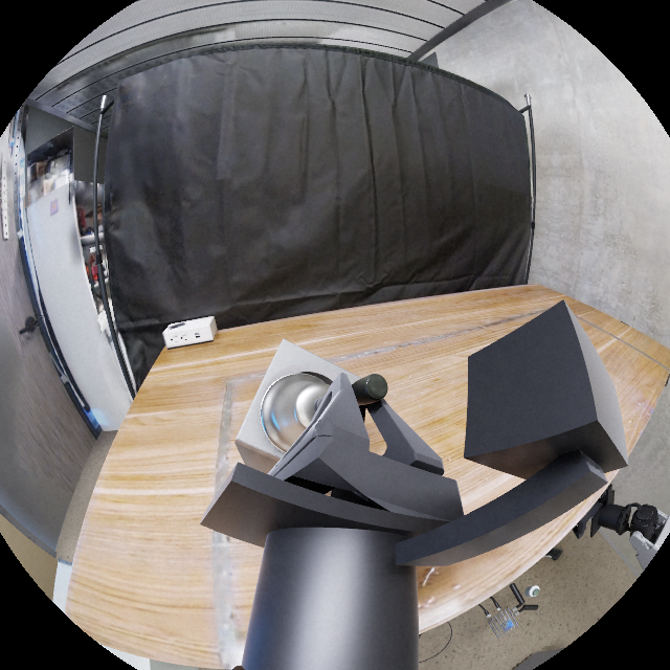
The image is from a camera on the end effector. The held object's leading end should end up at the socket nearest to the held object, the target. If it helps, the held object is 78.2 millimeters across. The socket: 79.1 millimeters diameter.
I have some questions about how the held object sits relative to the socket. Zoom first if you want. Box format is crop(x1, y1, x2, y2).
crop(200, 280, 430, 510)
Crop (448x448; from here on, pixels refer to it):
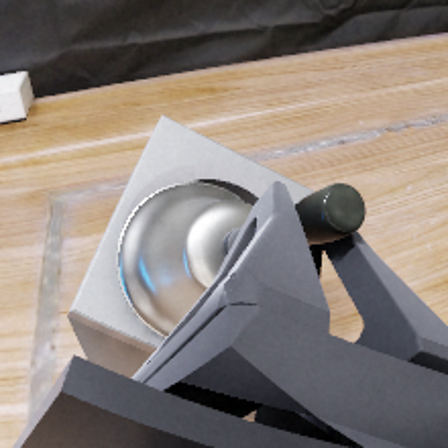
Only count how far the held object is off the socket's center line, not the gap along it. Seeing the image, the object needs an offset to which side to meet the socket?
The right
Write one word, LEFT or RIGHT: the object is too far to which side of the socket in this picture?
LEFT
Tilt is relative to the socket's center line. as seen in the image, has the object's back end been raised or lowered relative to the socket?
it's been lowered.
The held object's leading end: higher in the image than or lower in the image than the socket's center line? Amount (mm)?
lower, 6.8 mm
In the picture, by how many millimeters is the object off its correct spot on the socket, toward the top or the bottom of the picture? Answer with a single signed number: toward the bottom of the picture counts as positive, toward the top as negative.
+6.8 mm
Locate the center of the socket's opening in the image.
[217, 254]
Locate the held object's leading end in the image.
[198, 263]
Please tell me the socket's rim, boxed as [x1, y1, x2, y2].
[137, 179, 289, 333]
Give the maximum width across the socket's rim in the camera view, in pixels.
159 px
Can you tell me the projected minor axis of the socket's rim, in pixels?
146 px
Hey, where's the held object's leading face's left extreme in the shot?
[116, 252]
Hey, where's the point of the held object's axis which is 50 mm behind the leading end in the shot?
[237, 249]
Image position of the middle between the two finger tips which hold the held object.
[292, 201]
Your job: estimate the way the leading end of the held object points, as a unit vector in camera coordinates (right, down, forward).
[-0.40, 0.38, 0.84]
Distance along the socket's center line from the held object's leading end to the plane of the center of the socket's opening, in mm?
Unclear from this far: about 0 to 17 mm. A closer look would help.
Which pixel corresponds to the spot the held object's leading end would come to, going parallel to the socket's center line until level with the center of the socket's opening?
[194, 265]
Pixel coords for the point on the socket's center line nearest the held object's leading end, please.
[221, 251]
